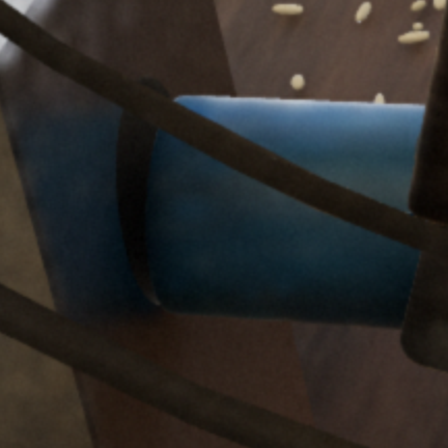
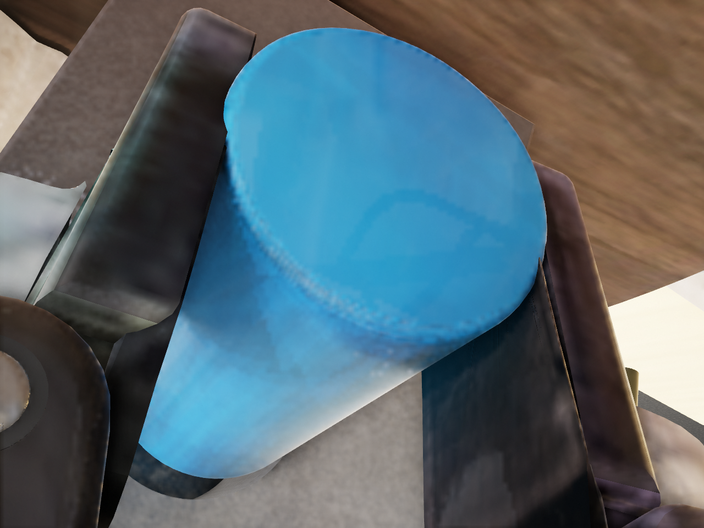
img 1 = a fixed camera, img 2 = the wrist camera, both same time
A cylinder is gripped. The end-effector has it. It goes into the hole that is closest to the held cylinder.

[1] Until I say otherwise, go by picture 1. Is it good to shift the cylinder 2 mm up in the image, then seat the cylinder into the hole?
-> No. Tilt the cylinder's tail end 7° up in the image and 4° towards the camera, pivoting on its leading end. Then make that move, and slide it straight in.
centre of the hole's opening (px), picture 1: (155, 189)
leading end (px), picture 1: (173, 204)
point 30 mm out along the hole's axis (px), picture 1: (364, 177)
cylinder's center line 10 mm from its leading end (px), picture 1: (243, 208)
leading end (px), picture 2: (217, 376)
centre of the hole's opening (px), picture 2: (204, 388)
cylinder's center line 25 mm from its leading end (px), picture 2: (271, 315)
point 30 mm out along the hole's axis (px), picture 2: (255, 345)
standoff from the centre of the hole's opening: 2 mm
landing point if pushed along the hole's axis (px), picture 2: (214, 379)
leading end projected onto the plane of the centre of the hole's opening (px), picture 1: (157, 205)
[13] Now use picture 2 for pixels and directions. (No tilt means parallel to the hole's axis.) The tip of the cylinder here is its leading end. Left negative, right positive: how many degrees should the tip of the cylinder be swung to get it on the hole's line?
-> 3°
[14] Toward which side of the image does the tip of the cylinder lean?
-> Left
